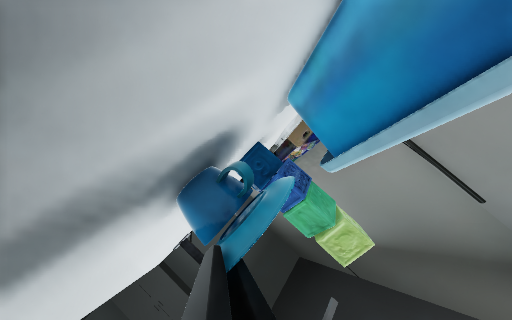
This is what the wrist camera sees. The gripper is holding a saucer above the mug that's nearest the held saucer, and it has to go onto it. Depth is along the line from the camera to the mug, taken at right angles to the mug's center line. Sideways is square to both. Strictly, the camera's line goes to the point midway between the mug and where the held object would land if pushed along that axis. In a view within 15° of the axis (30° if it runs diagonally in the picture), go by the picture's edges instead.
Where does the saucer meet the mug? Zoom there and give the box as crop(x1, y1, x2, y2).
crop(180, 130, 320, 270)
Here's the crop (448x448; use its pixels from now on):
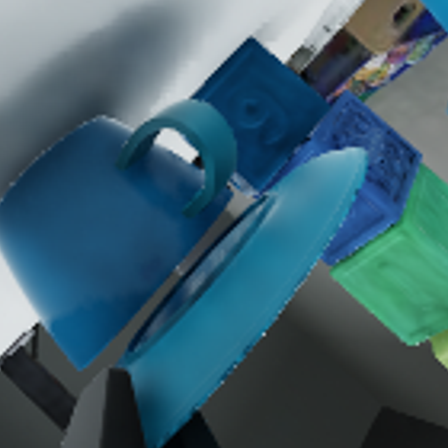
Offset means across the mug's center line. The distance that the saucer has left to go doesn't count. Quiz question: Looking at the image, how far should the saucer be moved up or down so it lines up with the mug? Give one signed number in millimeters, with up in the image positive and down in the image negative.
-7.9 mm
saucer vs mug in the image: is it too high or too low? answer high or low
high
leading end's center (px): (200, 267)
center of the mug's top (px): (162, 275)
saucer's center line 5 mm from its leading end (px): (214, 281)
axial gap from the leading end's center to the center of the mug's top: 5.2 mm
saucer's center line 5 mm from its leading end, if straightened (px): (214, 281)
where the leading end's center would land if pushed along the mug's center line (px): (184, 253)
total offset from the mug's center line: 15.2 mm
